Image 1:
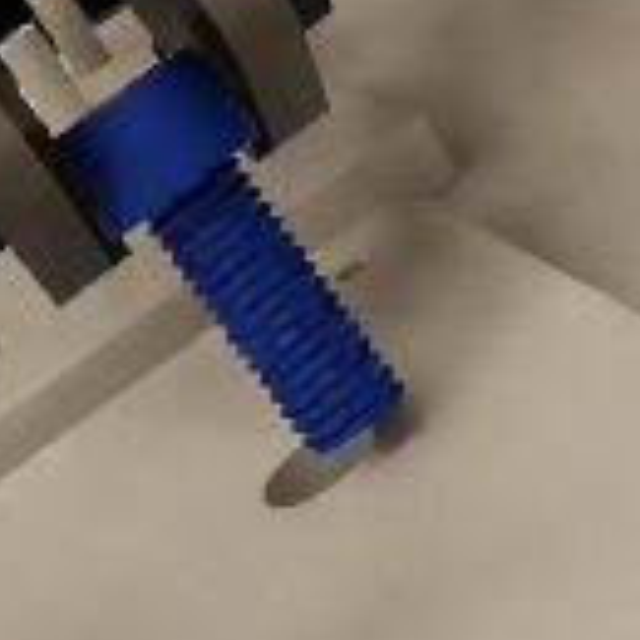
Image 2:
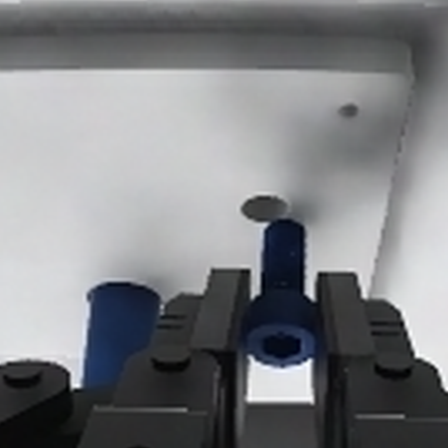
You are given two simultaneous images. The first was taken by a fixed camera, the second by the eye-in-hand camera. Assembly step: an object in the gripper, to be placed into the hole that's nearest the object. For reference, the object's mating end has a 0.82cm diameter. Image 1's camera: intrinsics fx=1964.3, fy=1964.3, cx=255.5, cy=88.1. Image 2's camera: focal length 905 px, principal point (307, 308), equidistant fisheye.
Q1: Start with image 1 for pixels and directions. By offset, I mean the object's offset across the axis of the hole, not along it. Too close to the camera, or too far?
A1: Too close.
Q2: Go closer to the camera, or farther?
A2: Farther.
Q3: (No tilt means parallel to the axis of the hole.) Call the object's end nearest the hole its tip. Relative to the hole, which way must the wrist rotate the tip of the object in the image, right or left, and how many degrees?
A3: Left, 1.9 degrees
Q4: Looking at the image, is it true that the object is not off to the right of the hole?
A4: No
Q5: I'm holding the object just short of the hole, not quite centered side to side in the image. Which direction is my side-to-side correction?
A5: Leftward.
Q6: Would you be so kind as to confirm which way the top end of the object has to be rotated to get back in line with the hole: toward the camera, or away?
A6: Toward
